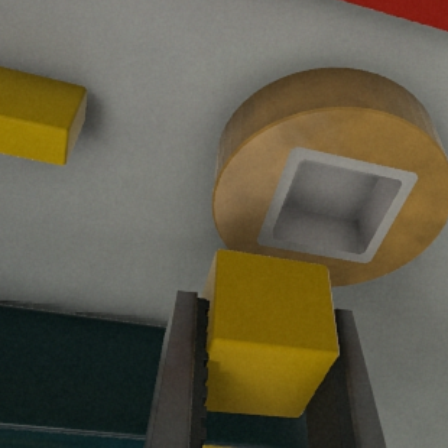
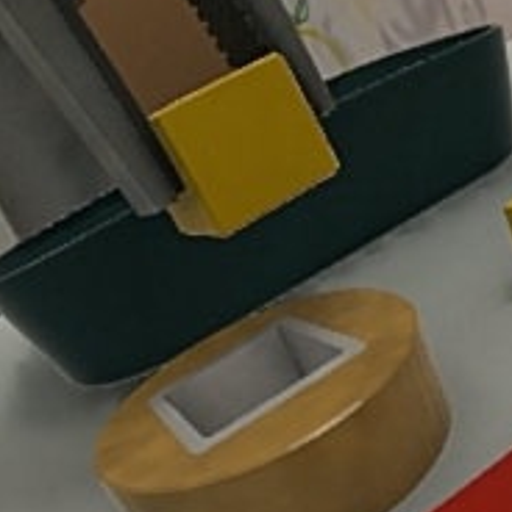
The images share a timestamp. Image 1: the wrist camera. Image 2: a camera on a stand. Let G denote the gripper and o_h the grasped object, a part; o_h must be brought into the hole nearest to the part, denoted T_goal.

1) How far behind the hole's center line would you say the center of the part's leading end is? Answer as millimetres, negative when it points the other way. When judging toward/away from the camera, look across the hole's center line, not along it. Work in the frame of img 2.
14
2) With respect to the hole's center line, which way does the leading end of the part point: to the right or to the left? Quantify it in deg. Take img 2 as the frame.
1.3° right
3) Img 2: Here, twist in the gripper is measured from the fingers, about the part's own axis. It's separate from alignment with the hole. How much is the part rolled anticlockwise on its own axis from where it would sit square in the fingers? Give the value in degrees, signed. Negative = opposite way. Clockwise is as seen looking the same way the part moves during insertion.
-0.3
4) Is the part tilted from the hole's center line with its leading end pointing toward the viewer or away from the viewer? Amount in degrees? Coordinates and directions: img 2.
0.2° toward
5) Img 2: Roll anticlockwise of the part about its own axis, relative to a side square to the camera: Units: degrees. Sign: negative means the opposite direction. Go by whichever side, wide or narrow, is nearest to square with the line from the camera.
19.1
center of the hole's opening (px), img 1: [334, 210]
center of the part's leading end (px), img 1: [259, 291]
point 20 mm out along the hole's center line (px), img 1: [341, 260]
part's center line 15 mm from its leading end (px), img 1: [259, 340]
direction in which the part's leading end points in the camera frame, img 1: [-0.09, -0.66, 0.74]
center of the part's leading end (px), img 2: [257, 204]
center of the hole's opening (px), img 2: [247, 375]
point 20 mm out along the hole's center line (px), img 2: [202, 291]
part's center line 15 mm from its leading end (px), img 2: [224, 142]
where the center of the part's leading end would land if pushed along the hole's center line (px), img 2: [313, 317]
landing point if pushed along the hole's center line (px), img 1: [259, 217]
